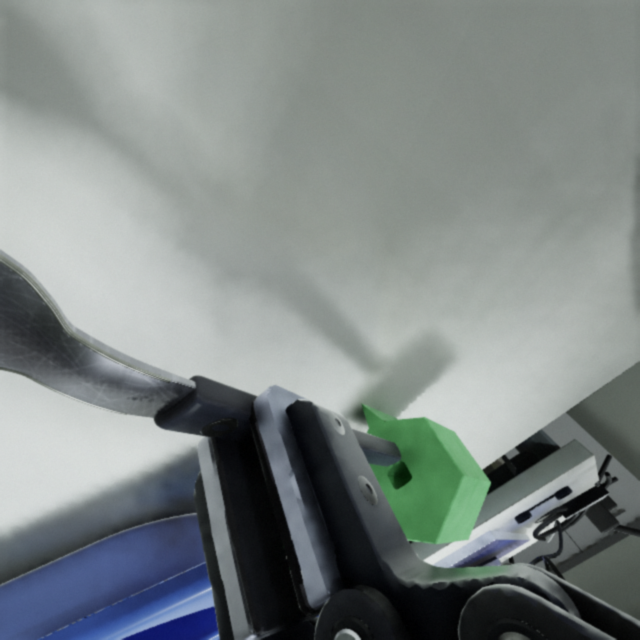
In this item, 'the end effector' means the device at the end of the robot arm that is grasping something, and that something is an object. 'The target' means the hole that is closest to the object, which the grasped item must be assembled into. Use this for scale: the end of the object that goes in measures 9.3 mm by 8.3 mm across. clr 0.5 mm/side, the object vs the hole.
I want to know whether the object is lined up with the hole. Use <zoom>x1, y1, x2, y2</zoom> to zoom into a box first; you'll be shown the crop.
<zoom>310, 420, 430, 540</zoom>
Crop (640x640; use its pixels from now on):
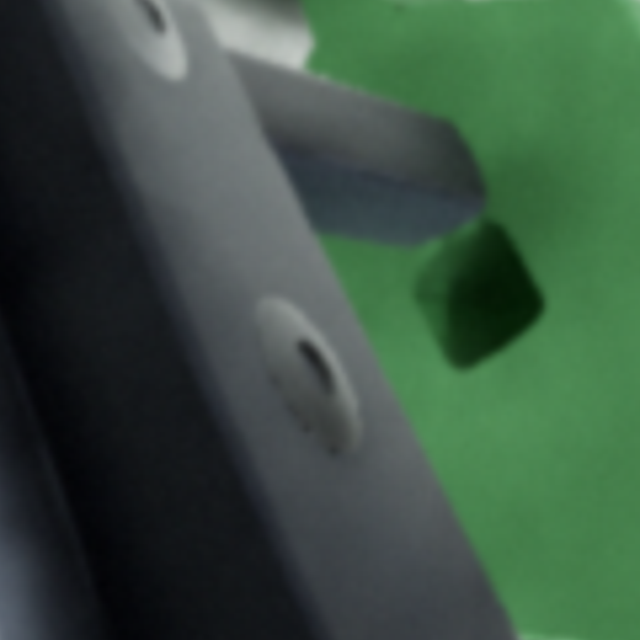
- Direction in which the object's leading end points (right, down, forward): [0.52, 0.40, 0.75]
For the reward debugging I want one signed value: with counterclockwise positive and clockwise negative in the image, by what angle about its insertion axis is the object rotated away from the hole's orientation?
-6°
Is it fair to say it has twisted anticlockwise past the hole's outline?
No
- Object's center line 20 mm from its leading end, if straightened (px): (308, 152)
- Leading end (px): (435, 186)
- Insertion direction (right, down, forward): [0.62, 0.40, 0.68]
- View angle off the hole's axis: 27 deg
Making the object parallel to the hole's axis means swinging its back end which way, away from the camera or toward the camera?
Away
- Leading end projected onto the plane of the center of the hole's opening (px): (477, 197)
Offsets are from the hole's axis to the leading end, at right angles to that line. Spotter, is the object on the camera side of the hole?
No
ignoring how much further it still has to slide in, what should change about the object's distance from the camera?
make it closer
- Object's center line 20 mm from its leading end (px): (338, 159)
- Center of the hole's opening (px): (475, 294)
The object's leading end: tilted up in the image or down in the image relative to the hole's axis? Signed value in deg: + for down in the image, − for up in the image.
0
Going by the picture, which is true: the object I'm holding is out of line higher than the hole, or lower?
higher
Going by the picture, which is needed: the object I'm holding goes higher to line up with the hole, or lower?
lower
